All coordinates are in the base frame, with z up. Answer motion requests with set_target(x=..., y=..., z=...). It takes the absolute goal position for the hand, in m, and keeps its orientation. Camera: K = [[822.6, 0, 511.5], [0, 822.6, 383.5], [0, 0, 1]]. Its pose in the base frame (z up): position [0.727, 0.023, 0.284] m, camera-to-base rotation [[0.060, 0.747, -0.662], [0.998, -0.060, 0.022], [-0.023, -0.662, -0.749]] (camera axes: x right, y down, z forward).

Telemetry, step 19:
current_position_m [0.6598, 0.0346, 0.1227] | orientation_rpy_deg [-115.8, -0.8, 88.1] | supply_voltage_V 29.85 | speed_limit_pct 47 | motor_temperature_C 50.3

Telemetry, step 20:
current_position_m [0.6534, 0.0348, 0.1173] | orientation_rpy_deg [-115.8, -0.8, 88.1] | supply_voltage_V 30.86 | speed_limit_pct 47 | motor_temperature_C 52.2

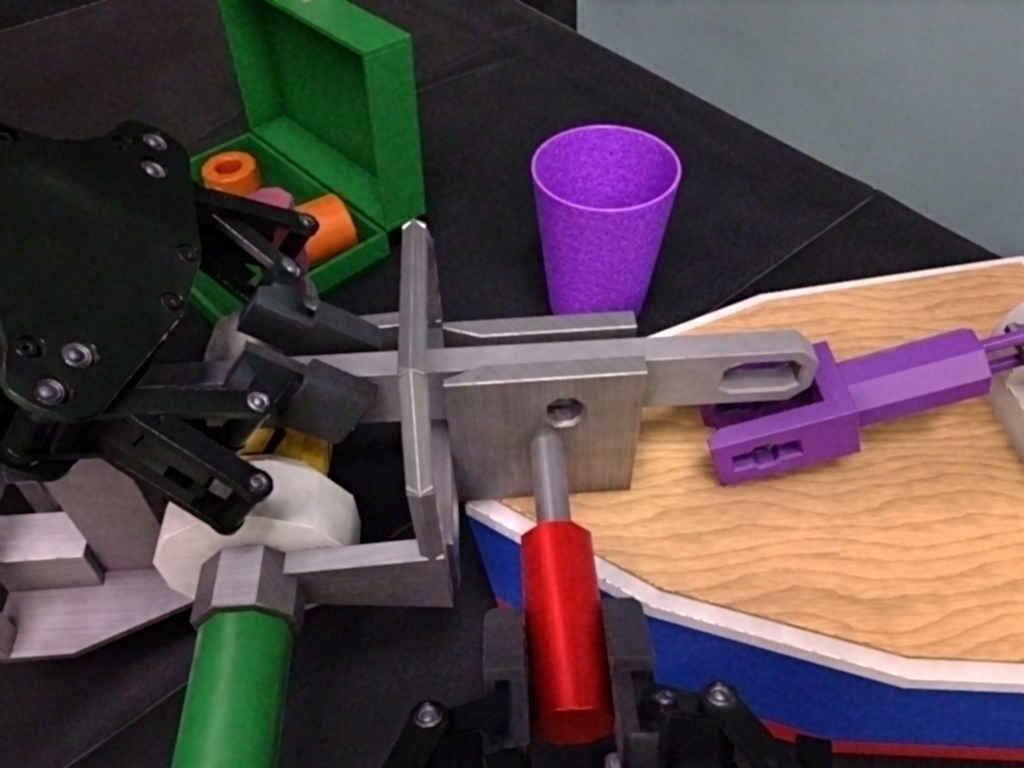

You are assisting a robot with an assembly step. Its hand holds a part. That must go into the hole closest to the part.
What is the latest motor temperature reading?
52.2 C
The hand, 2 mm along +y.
set_target(x=0.6534, y=0.0368, z=0.1173)
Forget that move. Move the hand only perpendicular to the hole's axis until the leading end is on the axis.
set_target(x=0.6534, y=0.0400, z=0.1222)
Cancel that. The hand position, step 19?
[0.6598, 0.0346, 0.1227]
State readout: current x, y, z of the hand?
[0.6534, 0.0348, 0.1173]
